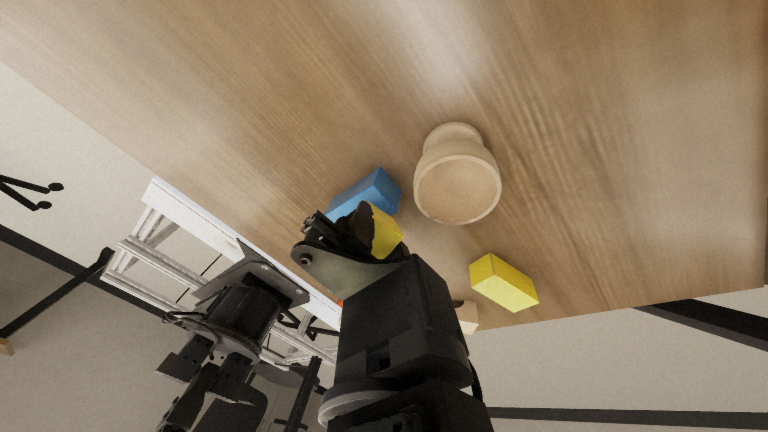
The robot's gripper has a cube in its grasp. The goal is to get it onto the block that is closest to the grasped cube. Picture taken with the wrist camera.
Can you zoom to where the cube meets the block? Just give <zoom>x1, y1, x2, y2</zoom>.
<zoom>280, 130, 460, 310</zoom>
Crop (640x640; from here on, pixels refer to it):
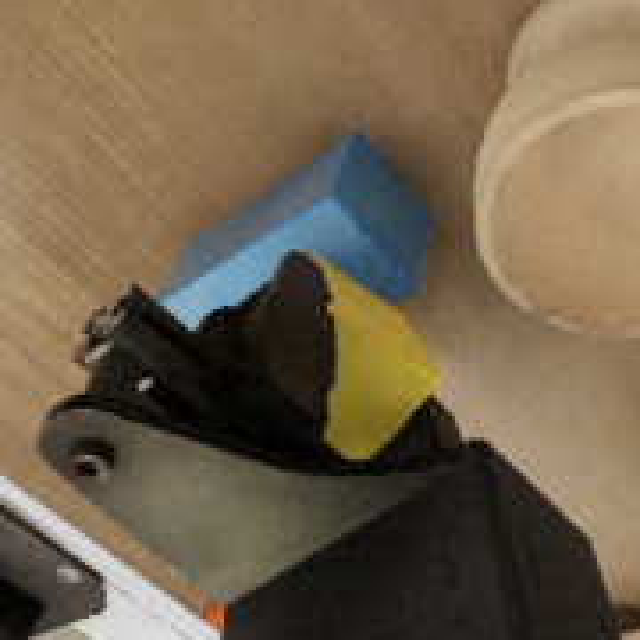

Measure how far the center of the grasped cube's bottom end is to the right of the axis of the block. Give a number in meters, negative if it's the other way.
0.0111

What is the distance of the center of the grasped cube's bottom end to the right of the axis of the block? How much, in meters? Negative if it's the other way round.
0.0111

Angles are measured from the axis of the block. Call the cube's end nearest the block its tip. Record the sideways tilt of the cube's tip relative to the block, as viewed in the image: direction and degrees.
Left, 16°

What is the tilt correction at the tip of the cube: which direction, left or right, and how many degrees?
Right, 16°

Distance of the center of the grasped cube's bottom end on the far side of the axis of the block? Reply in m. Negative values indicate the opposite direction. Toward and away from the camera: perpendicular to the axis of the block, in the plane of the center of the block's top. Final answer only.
-0.0045

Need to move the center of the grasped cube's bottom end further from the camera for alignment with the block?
Yes

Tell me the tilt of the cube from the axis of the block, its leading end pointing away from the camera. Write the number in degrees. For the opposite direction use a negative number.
21

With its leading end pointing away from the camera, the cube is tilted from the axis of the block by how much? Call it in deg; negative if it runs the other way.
21

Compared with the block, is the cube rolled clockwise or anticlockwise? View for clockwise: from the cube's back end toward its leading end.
Anticlockwise

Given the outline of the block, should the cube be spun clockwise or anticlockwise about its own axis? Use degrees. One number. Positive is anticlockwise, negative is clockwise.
-11
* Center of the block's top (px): (275, 301)
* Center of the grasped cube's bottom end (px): (315, 331)
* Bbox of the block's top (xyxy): [145, 194, 418, 387]
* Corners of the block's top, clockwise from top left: (145, 310), (331, 194), (418, 292), (230, 387)
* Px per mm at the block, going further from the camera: 3.2
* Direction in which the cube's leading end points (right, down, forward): [-0.21, -0.43, 0.88]
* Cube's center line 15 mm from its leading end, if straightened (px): (299, 379)
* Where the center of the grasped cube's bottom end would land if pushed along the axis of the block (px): (325, 305)
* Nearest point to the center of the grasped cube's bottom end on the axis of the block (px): (264, 327)
